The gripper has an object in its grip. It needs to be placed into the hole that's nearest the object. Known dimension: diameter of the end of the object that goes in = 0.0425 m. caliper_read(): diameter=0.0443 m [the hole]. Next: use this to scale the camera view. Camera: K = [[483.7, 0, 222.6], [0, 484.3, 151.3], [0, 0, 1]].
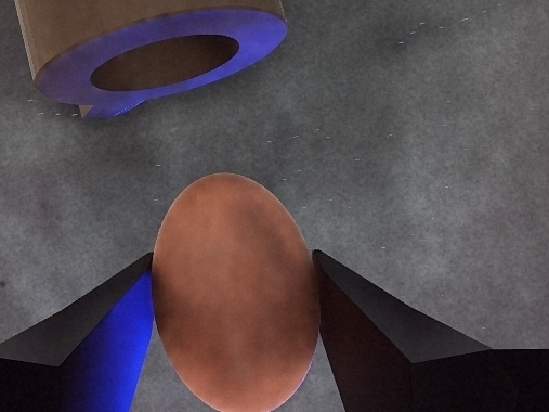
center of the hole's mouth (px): (166, 66)
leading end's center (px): (215, 176)
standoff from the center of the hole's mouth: 34.8 mm
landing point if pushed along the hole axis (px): (184, 60)

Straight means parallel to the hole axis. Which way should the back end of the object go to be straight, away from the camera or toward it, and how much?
Away from the camera, 15 degrees.

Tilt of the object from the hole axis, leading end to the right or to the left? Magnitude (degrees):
right, 5°

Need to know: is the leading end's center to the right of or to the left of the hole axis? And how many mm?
right, 5.6 mm

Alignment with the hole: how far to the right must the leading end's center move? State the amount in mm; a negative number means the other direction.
-5.6
